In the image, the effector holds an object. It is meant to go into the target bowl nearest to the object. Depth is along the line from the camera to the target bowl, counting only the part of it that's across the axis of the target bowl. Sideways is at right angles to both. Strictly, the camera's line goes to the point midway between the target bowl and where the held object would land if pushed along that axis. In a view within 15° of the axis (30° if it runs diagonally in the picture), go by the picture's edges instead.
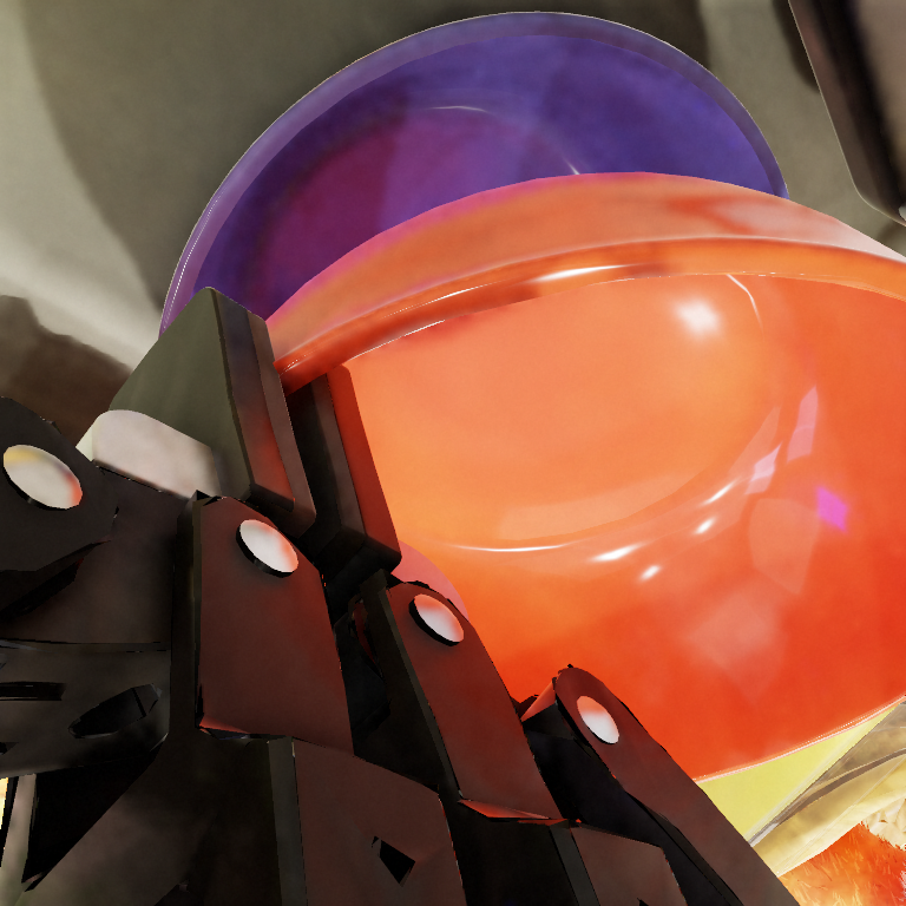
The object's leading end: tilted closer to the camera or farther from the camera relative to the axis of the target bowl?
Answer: Closer
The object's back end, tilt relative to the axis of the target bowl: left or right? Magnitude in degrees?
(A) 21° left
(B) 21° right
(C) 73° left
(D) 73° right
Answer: A
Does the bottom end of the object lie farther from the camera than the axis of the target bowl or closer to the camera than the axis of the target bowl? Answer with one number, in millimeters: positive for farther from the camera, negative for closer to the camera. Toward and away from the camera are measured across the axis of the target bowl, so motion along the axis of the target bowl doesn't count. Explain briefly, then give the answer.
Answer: Leading end at (546, 404), target bowl at (509, 383)
Gap along the axis ≈ 23.3 mm
Pushed straight in, it lands at (499, 351)
Its miss has a component of 30.6 px closer to the camera
Scale that way ≈ 4.02 px/mm
Offset = 30.6 / 4.02 = 7.6 mm
So: -7.6
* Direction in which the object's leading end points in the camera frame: [-0.10, -0.75, 0.66]
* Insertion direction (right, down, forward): [-0.34, -0.50, 0.80]
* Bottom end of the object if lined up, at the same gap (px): (556, 438)
